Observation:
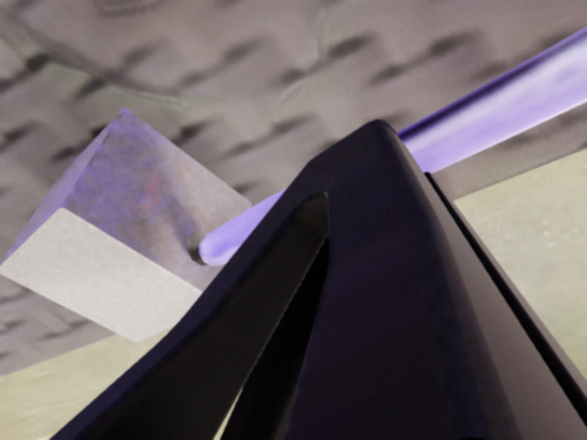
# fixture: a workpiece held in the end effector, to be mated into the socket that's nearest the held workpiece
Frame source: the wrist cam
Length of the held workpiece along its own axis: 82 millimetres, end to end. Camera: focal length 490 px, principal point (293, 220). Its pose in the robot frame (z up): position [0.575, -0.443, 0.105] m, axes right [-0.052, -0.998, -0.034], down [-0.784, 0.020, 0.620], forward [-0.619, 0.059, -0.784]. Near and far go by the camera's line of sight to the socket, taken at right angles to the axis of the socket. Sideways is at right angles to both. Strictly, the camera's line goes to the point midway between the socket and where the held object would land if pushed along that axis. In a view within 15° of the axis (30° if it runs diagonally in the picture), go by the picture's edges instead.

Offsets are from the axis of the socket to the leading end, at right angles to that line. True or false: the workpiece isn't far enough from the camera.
True
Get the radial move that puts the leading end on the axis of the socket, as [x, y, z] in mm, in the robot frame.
[0.5, -0.4, -2.4]
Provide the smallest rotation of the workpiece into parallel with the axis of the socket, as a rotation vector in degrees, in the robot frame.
[3, 3, -1]
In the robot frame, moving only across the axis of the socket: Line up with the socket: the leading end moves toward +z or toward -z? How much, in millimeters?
2.4 mm -z
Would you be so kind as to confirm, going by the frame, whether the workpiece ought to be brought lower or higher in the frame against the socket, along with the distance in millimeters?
Higher, 1.4 mm
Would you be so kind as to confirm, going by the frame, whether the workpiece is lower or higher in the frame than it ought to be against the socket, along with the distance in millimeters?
Lower, 1.4 mm
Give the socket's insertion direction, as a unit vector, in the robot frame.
[-0.64, 0.73, -0.23]
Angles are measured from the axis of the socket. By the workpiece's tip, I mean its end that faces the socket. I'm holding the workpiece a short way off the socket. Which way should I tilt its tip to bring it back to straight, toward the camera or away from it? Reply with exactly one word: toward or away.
toward
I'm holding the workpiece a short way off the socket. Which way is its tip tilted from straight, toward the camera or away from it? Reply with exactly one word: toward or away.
away
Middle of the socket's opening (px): (203, 248)
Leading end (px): (209, 252)
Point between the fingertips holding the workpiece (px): (364, 159)
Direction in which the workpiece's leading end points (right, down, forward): [-0.67, 0.32, 0.67]
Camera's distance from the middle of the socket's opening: 10.5 cm
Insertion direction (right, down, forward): [-0.69, 0.37, 0.62]
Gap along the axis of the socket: 3.4 mm
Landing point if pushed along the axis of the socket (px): (199, 258)
